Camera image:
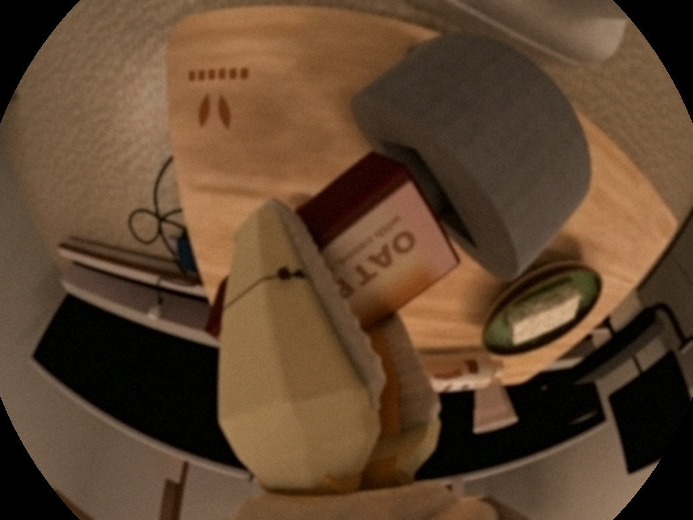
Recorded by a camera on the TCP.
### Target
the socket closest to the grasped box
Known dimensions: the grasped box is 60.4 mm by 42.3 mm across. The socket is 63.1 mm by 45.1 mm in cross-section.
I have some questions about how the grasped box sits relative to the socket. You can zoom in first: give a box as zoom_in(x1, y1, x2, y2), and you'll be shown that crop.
zoom_in(320, 100, 550, 330)
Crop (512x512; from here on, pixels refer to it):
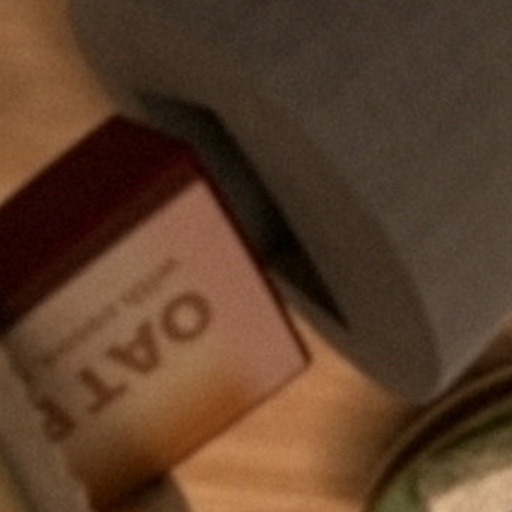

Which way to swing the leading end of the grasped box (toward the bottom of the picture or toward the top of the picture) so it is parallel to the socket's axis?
up

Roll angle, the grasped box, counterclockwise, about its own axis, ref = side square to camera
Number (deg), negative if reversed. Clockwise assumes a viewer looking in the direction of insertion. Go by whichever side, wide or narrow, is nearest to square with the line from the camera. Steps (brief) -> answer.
Across its leading end, its midline runs from (146, 120) to (272, 320)
Square to the camera, that would run from (134, 126) to (298, 339)
So it's rolled about 31° clockwise
=> -31

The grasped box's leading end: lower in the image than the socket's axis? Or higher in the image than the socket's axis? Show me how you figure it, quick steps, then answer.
Leading end at (219, 230), socket at (243, 204)
Gap along the axis ≈ 8.5 mm
Pushed straight in, it lands at (246, 206)
Its miss has a component of 3.7 px toward the bottom of the picture
Scale that way ≈ 4.5 px/mm
Offset = 3.7 / 4.5 = 0.8 mm
=> lower

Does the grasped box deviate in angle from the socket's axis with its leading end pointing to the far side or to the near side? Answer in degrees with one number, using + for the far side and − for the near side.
1
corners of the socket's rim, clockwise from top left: (126, 87), (212, 107), (353, 335), (258, 262)
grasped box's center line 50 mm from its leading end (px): (43, 367)
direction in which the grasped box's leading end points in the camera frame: [0.78, -0.60, -0.18]
